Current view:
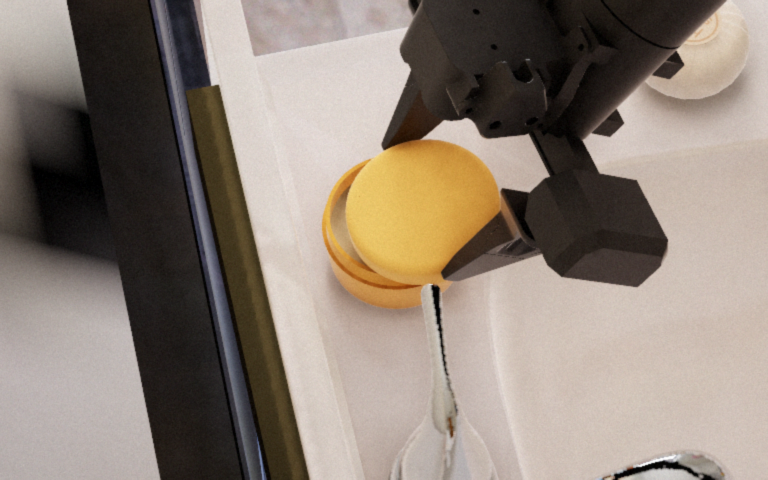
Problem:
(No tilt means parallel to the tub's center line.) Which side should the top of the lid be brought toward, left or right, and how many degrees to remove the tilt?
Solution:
Right, 6.9°
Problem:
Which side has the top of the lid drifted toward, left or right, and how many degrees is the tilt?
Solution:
Left, 6.9°
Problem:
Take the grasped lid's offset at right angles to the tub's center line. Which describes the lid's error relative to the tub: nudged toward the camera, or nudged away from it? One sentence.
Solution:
It's nudged toward the camera.
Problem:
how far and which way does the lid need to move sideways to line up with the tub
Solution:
14 mm left
